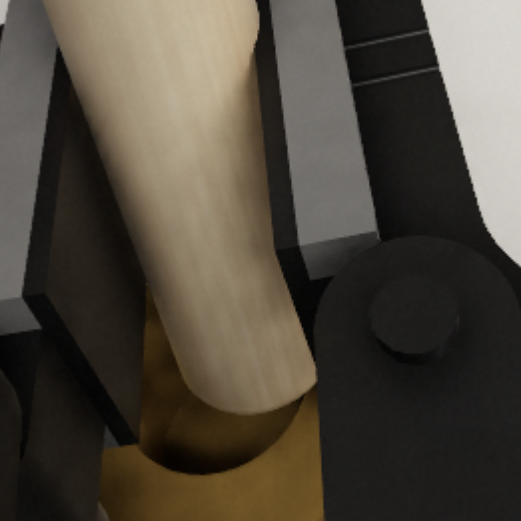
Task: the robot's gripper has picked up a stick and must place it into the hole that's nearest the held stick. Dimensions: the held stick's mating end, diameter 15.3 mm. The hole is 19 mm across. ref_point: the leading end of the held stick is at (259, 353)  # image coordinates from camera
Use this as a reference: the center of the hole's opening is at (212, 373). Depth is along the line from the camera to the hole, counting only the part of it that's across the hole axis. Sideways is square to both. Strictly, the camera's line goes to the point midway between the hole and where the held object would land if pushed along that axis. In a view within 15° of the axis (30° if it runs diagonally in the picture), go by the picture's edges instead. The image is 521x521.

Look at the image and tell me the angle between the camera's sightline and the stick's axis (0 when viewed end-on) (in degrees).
42
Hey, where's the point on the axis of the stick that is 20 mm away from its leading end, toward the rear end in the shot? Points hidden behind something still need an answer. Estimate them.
(211, 195)
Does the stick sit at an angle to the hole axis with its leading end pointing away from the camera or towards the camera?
towards
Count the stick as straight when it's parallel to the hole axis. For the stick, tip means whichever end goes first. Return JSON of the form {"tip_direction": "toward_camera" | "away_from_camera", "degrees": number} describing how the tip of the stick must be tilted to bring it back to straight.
{"tip_direction": "away_from_camera", "degrees": 12}
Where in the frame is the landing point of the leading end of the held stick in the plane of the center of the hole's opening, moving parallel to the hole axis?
(265, 366)
